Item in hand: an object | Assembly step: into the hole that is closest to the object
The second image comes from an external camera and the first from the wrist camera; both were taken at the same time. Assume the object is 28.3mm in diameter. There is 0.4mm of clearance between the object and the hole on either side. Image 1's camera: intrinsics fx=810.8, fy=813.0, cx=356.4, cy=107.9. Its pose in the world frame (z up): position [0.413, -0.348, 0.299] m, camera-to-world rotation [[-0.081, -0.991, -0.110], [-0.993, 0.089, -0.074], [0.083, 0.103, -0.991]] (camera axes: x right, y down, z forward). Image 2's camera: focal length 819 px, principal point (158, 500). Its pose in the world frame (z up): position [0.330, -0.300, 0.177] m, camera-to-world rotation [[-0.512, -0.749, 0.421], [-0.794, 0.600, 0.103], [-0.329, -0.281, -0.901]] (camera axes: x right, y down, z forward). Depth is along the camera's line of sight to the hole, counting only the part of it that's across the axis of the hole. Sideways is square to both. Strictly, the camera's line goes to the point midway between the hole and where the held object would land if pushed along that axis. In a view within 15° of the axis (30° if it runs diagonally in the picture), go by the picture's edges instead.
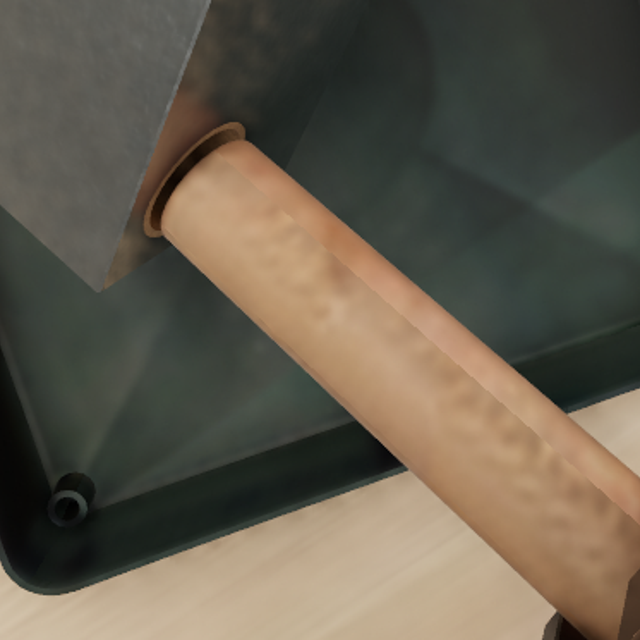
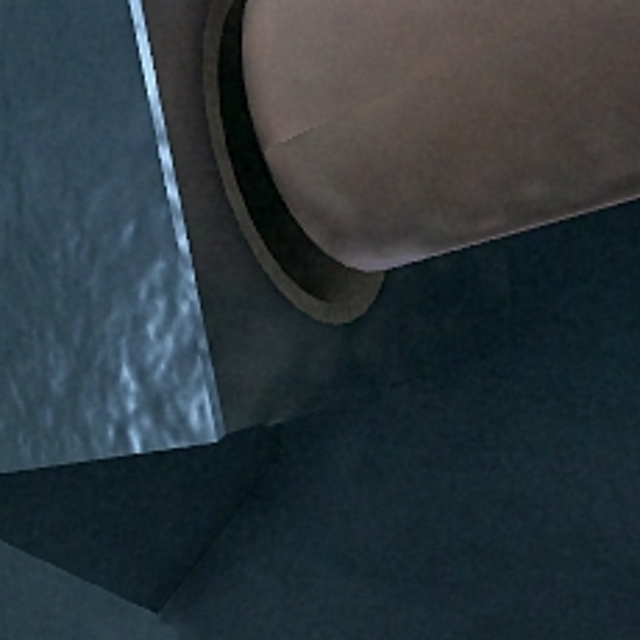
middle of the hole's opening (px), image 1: (196, 180)
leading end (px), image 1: (206, 186)
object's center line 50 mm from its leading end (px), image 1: (370, 335)
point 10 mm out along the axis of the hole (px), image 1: (228, 206)
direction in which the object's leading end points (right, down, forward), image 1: [-0.75, -0.59, 0.30]
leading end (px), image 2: (336, 115)
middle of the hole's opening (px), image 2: (312, 148)
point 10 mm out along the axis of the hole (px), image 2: (413, 106)
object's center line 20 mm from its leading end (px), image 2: (573, 7)
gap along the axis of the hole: 4 mm
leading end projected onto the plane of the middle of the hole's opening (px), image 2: (302, 130)
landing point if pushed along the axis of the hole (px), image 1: (194, 177)

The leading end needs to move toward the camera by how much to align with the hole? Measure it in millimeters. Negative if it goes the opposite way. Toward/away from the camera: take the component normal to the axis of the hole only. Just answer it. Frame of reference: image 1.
-2

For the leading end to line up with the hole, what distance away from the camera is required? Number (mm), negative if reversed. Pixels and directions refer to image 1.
2

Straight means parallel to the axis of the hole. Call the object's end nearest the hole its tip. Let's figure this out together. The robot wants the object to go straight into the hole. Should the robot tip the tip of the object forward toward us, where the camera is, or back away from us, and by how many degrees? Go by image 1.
Forward toward us, 3 degrees.

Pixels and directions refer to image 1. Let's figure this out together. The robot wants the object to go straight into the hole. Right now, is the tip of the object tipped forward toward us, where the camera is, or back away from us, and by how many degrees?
Back away from us, 3 degrees.

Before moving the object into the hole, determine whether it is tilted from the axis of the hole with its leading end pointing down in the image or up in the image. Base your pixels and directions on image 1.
up

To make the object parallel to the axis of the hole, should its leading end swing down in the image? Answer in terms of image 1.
yes

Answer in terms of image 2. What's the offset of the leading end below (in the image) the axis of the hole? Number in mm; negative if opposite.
-2

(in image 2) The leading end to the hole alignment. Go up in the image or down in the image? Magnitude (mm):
down, 2 mm
